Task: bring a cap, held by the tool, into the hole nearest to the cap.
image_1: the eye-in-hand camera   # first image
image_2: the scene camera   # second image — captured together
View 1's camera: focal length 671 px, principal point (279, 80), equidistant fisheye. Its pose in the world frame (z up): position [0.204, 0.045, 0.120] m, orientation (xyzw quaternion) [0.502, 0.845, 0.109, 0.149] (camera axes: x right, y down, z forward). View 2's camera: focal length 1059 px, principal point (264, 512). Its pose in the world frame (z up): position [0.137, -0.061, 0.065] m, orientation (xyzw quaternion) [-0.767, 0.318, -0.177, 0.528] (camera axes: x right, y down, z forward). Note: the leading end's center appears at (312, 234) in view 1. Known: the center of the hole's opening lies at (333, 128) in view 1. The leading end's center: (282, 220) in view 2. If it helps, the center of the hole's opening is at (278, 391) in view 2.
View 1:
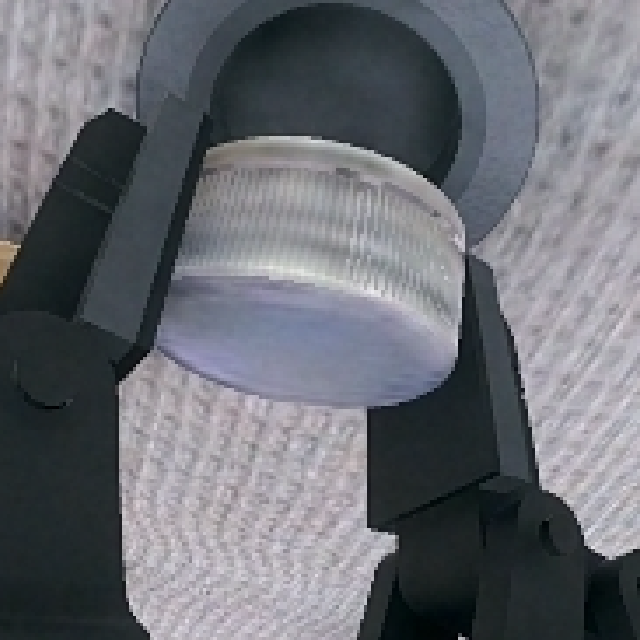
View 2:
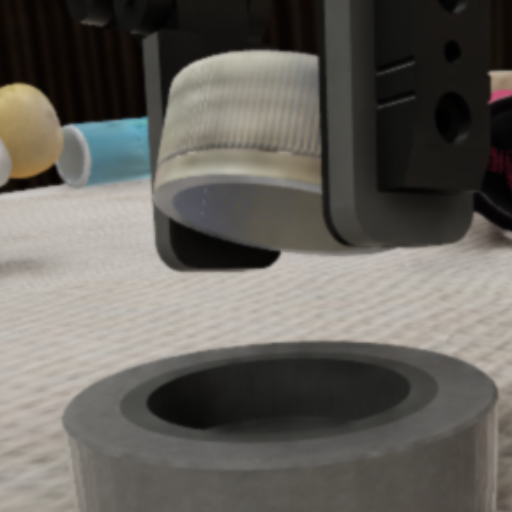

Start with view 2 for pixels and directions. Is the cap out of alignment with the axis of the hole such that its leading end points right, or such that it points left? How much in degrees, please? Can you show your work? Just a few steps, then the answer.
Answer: Leading end at (282, 220)
10 mm back along its center line: (291, 155)
If it were straight, that would be at (278, 151)
The difference has a component of 13.2 px right
At about 6.61 px/mm, that's 13.2 / 6.61 = 2.0 mm
Its back end leans asin(2.0 / 10) = 12° that way, so its leading end points left
So: 12 deg left

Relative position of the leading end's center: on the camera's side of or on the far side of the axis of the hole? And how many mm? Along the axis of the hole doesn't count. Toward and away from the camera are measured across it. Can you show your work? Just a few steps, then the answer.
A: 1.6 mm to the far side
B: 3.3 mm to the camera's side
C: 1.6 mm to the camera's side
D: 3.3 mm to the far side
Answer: View 2: leading end at (282, 220), hole at (278, 391)
View 1: leading end at (312, 234), hole at (333, 128)
Let g be the gap along the axis, d the offset away from view 2's camera, and s the offset to the right in view 2
s ≈ 2.2 mm
In view 2 it looks 25.9 mm out along the axis: 0.96 g + 0.27 d = 25.9
In view 1 it looks 14.3 mm out along the axis: 0.41 g + 0.81 d + 0.42 s = 14.3
Solving: g = 26.0 mm, d = 3.3 mm
So: D

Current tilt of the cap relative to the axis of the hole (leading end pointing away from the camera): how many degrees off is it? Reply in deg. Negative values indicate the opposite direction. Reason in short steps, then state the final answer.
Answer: If it were straight, the cap would be seen about 83° from end-on
It's seen about 105° from end-on
Its back end leans 105 - 83 = 22° away from the camera, so its leading end points towards the camera
So: -22

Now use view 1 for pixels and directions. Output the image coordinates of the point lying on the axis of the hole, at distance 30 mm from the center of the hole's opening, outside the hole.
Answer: (316, 224)

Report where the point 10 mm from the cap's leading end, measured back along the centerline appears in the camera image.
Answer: (299, 300)

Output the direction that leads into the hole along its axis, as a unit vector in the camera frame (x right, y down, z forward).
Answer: [0.14, -0.33, 0.93]

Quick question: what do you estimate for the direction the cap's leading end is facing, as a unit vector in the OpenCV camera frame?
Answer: [0.19, -0.69, 0.69]

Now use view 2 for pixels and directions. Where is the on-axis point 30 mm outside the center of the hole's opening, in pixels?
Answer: (266, 196)

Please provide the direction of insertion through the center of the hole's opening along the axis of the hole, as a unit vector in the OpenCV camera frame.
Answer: [0.06, 0.92, 0.38]

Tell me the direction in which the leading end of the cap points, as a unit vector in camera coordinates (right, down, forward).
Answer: [-0.14, 0.99, 0.00]

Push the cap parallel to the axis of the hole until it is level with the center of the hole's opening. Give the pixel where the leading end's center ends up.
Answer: (291, 384)

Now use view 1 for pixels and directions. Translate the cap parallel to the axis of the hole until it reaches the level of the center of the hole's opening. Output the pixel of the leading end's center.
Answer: (328, 150)

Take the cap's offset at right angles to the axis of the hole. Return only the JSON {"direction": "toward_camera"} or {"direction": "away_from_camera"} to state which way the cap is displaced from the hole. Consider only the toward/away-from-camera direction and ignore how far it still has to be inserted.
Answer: {"direction": "away_from_camera"}
